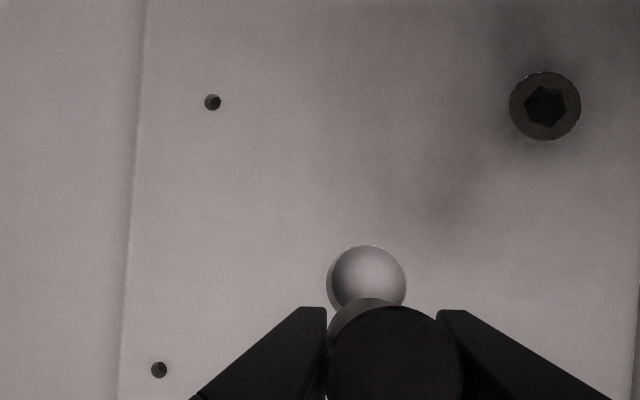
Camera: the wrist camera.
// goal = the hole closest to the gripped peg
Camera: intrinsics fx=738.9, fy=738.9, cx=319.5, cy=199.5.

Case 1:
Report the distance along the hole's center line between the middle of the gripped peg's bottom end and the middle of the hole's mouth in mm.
Can't tell exactly when looking along the axis: probably 12 to 30 mm. A look from the side would help.
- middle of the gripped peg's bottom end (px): (370, 342)
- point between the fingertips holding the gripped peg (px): (368, 342)
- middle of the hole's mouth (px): (365, 284)
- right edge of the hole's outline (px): (406, 285)
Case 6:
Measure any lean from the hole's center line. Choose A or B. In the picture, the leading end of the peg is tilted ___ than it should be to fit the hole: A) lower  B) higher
A
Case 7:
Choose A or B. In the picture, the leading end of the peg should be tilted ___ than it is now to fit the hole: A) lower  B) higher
B
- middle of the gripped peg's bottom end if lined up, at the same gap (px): (351, 299)
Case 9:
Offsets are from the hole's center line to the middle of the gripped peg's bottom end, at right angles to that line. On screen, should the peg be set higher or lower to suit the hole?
higher
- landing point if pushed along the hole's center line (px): (381, 321)
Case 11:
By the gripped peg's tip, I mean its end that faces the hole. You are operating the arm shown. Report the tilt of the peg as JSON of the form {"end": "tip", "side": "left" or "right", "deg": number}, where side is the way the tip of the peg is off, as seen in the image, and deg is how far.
{"end": "tip", "side": "left", "deg": 9}
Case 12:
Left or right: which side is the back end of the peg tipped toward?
Right
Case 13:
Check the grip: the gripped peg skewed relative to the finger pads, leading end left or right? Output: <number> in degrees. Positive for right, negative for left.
1
